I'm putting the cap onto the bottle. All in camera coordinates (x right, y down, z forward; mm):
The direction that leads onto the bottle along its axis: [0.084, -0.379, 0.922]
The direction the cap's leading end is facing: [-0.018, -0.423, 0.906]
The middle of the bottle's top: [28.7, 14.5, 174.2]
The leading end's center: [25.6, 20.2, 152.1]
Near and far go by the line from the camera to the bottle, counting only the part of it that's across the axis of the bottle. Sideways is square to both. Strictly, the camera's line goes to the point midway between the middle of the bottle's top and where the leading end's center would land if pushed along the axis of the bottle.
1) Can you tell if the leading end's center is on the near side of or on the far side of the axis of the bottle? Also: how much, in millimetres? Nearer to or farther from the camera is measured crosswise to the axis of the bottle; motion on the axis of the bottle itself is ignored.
Near side, 3 mm

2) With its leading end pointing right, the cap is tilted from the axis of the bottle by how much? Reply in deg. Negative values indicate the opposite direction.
-5

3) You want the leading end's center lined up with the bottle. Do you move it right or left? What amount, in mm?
Right, 1 mm

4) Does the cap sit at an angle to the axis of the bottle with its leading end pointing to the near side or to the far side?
Near side
